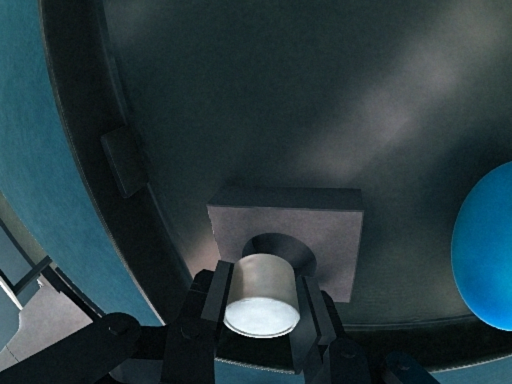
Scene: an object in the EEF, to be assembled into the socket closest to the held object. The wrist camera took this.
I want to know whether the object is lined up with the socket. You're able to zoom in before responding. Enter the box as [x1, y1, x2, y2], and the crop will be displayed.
[200, 190, 370, 360]
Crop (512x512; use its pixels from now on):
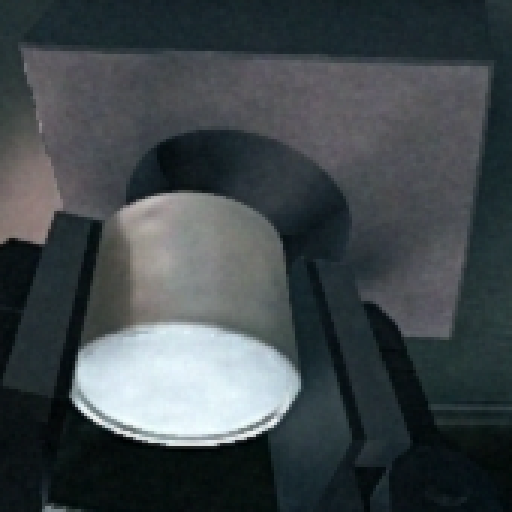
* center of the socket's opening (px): [236, 220]
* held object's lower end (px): [189, 256]
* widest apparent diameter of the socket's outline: 231 px
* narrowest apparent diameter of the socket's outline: 161 px
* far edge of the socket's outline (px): [211, 288]
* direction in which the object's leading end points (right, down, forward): [0.06, -0.49, 0.87]
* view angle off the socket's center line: 46 degrees
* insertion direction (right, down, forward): [0.28, -0.47, 0.84]
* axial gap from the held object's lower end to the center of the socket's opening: 5.7 mm
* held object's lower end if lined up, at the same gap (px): [228, 248]
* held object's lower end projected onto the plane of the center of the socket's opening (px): [199, 230]

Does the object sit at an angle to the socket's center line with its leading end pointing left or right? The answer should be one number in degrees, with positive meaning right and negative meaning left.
-13

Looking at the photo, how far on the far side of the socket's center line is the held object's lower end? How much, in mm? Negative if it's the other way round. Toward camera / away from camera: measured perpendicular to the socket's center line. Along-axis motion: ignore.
+4.5
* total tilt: 13 degrees
